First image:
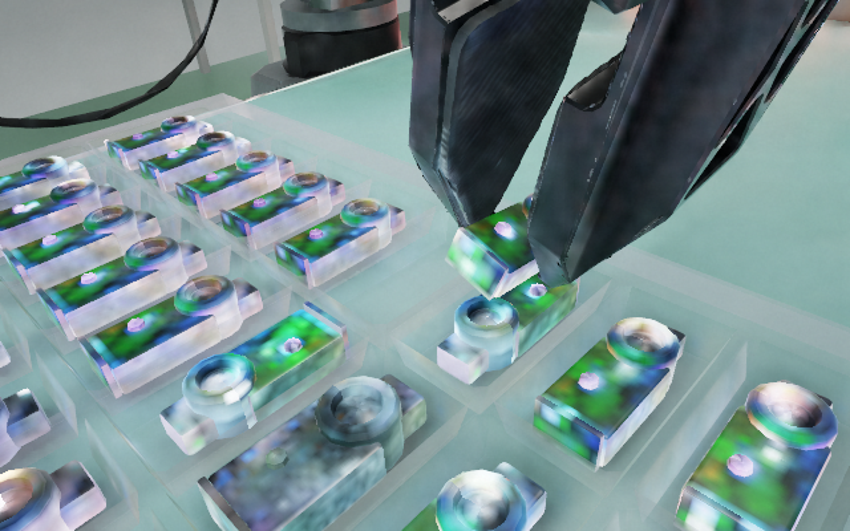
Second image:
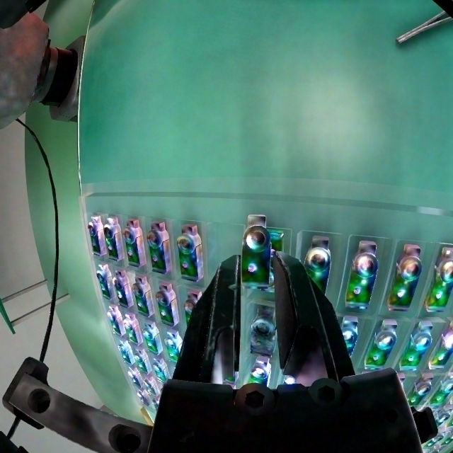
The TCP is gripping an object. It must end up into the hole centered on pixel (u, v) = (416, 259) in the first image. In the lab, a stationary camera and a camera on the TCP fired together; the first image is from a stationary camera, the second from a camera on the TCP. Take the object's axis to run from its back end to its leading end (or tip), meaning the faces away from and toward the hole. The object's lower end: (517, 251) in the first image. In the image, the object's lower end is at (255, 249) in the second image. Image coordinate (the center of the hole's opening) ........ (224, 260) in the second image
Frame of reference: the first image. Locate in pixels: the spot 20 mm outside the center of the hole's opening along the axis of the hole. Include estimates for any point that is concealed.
(410, 174)

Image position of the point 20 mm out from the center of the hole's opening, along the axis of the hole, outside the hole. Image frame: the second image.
(206, 276)

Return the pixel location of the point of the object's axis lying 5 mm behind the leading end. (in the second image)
(256, 252)

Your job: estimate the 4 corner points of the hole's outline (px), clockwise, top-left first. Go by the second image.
(204, 221), (243, 225), (242, 297), (208, 290)

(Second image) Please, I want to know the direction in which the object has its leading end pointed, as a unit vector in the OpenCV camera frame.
[0.07, -0.12, 0.99]

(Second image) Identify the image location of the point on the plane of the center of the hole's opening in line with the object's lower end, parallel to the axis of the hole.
(258, 246)

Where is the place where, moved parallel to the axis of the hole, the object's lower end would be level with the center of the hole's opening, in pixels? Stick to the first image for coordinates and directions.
(516, 270)

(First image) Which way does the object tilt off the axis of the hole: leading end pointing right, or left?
left

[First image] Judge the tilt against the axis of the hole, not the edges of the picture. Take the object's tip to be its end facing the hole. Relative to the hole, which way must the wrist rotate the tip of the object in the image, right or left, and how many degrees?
Right, 20.2 degrees

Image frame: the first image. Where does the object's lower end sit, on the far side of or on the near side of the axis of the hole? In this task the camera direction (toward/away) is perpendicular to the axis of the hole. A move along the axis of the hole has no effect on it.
near side

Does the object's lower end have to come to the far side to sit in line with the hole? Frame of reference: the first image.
yes

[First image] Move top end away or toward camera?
away

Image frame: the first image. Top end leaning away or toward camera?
toward

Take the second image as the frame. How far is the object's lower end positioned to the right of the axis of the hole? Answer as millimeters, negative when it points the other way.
+18.4

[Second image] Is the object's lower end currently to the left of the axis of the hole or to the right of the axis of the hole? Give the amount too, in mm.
18.4 mm right

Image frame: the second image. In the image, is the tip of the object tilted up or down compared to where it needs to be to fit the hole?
down

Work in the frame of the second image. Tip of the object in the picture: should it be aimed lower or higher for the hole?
higher
